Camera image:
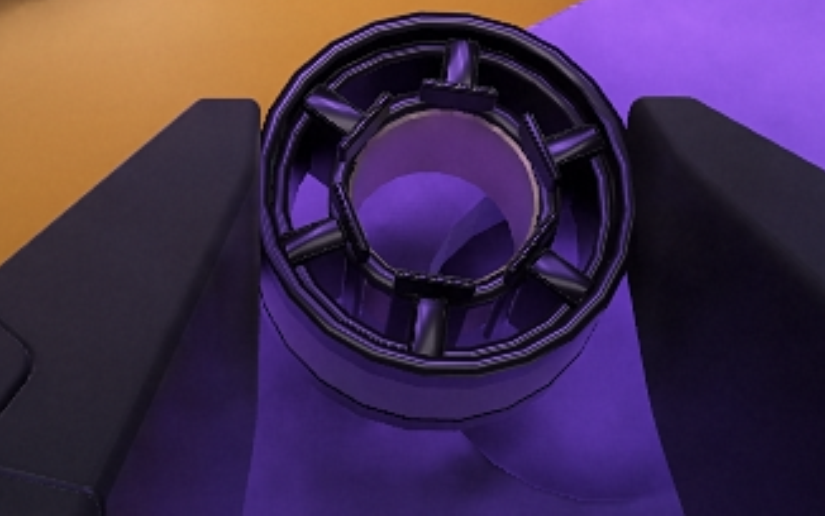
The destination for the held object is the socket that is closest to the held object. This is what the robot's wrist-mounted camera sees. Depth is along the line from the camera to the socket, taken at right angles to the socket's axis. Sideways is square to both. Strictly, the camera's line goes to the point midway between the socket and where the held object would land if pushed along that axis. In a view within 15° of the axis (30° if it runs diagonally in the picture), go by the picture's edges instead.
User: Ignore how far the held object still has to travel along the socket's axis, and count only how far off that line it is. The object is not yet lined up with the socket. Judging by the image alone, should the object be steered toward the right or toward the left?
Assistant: Toward the right

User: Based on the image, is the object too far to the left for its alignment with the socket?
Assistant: Yes

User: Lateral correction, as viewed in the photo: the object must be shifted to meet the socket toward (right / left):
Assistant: Right
